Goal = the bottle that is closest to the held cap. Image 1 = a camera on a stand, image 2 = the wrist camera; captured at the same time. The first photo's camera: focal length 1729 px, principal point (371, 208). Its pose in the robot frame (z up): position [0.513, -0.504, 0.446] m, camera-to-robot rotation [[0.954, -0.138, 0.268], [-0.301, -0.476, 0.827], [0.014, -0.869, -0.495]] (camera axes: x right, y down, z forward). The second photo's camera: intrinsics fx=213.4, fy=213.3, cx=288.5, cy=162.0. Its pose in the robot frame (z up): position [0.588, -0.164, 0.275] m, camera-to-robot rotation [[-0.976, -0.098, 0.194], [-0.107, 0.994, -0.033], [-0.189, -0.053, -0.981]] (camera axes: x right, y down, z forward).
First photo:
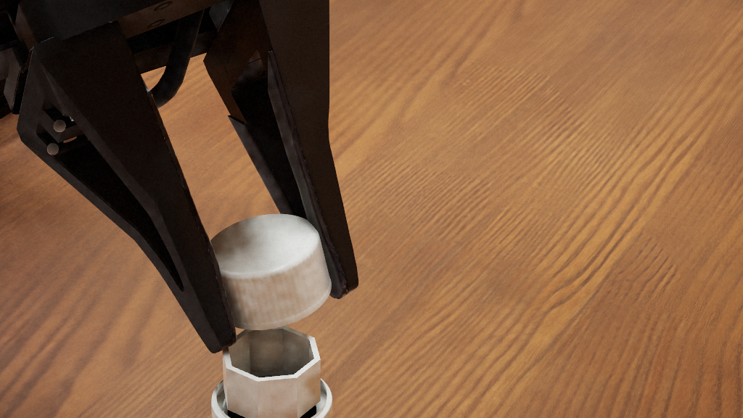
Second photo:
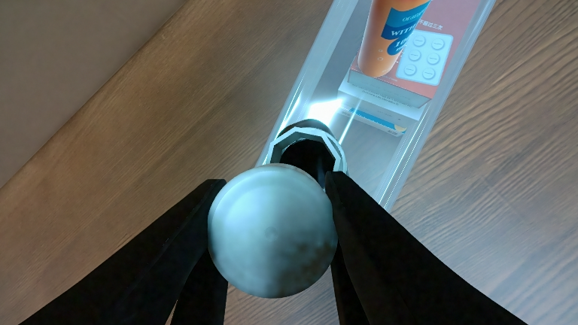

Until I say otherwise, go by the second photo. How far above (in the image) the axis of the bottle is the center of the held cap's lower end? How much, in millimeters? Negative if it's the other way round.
-14.6

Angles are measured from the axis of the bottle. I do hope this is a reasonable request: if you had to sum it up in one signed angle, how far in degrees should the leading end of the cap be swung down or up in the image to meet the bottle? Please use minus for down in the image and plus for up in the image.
-4°

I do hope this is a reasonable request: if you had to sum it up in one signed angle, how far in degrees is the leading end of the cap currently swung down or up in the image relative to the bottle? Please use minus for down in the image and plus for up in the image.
+4°
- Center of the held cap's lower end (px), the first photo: (272, 295)
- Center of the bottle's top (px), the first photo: (270, 352)
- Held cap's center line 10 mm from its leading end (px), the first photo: (264, 262)
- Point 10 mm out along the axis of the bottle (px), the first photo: (270, 318)
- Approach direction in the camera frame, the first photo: [-0.01, 0.87, 0.49]
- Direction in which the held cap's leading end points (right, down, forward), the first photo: [0.17, 0.85, 0.50]
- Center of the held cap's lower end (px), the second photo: (276, 215)
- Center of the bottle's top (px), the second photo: (301, 164)
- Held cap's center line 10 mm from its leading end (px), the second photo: (273, 225)
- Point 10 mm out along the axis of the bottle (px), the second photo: (296, 163)
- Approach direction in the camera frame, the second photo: [0.19, 0.05, 0.98]
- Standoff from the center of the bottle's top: 6.2 mm
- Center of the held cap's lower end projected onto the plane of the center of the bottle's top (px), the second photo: (281, 211)
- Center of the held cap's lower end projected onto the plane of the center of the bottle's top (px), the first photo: (273, 316)

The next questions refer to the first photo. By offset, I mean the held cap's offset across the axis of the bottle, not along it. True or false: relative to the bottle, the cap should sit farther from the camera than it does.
False

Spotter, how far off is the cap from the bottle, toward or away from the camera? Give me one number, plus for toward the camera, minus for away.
-15.8 mm
